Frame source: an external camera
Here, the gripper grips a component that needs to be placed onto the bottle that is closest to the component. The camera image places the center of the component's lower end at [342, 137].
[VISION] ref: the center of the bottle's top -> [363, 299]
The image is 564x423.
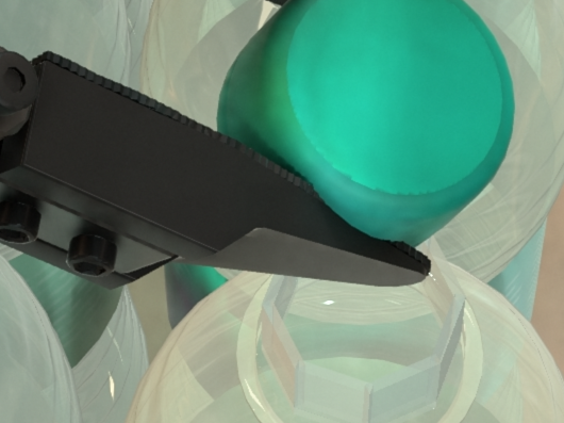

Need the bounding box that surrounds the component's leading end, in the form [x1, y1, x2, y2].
[215, 14, 465, 263]

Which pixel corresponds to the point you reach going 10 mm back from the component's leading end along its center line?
[371, 108]

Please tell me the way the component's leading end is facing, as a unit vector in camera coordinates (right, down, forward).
[-0.36, 0.30, 0.89]

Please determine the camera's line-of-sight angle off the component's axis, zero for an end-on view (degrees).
28°

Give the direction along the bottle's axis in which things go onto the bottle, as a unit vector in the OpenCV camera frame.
[-0.04, 0.42, 0.90]

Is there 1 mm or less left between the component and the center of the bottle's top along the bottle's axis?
No

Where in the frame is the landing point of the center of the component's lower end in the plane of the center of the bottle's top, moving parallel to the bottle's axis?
[335, 272]

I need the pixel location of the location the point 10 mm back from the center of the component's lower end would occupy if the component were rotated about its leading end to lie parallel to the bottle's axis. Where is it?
[344, 97]

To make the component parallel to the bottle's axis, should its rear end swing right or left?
Left

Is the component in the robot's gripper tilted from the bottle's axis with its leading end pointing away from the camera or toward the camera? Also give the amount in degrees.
Away, 6°

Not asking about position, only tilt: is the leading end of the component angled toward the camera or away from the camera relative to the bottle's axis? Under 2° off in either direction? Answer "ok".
Away

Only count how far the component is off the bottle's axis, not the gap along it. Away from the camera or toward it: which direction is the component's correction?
Toward the camera.

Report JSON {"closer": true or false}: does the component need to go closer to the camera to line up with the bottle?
{"closer": true}

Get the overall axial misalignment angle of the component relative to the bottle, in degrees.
19°
